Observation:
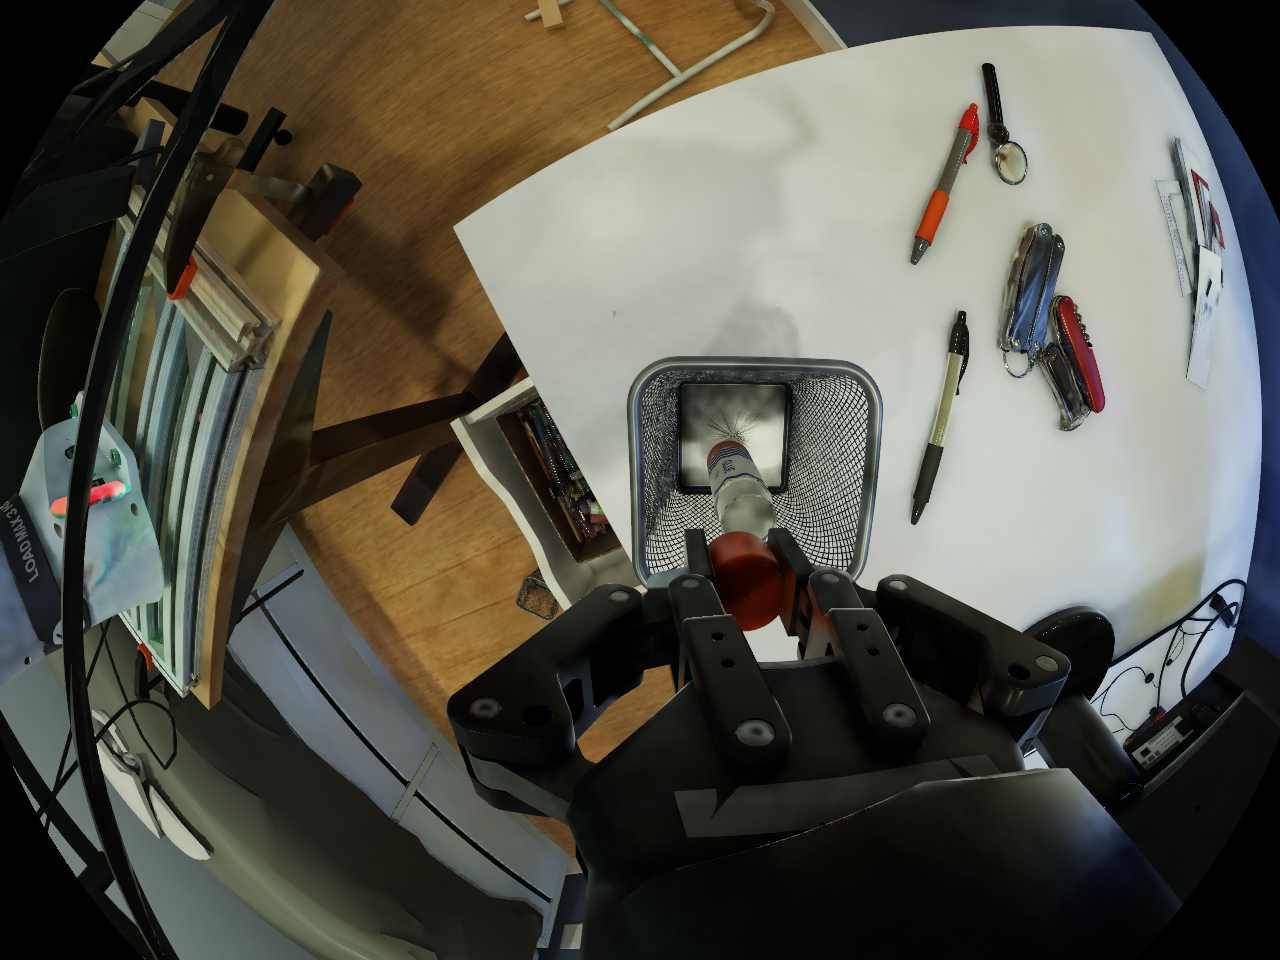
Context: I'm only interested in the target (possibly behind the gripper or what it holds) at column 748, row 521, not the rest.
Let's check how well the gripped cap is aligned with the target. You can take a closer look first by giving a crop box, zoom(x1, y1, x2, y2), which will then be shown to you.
zoom(670, 480, 840, 650)
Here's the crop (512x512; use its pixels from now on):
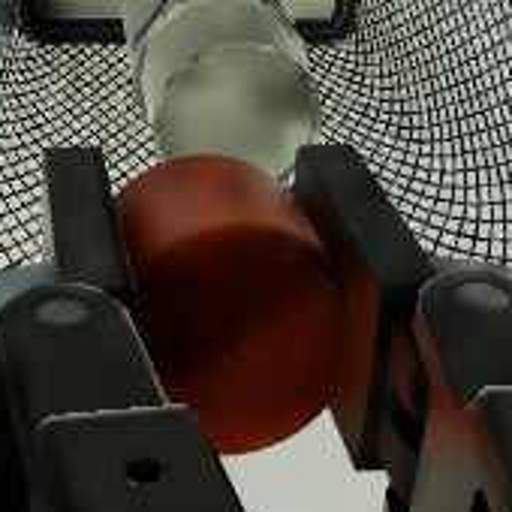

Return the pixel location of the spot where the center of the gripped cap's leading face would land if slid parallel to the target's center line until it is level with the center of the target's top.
(179, 167)

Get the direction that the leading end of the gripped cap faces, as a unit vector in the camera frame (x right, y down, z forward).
[0.03, -0.20, 0.98]

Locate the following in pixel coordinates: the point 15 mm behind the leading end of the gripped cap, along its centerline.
(220, 312)

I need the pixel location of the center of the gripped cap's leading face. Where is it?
(198, 262)

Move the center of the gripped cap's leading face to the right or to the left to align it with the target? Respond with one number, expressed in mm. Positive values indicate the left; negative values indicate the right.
-9.2

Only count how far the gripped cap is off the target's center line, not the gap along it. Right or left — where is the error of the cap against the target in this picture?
Left

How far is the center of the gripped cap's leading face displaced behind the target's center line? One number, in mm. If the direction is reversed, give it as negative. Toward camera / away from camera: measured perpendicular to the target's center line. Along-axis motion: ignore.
+3.9

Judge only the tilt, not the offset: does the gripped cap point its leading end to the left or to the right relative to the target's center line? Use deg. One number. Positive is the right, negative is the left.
-5

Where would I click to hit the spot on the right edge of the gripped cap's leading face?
(306, 228)

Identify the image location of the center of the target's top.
(237, 124)
